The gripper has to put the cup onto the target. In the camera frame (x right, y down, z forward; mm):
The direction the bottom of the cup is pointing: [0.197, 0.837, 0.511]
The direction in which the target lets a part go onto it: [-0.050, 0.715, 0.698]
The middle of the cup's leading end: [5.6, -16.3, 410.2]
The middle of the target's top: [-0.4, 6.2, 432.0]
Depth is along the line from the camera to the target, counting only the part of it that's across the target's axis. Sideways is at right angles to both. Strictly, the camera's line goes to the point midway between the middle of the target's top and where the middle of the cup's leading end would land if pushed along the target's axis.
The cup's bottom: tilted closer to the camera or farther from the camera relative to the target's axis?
Closer
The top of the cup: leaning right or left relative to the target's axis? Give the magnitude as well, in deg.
15 degrees left
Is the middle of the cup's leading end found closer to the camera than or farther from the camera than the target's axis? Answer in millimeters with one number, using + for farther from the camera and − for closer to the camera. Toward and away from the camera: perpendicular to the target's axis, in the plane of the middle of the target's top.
0.3
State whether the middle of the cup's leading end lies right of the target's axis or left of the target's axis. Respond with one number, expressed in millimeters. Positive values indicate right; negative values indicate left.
4.4
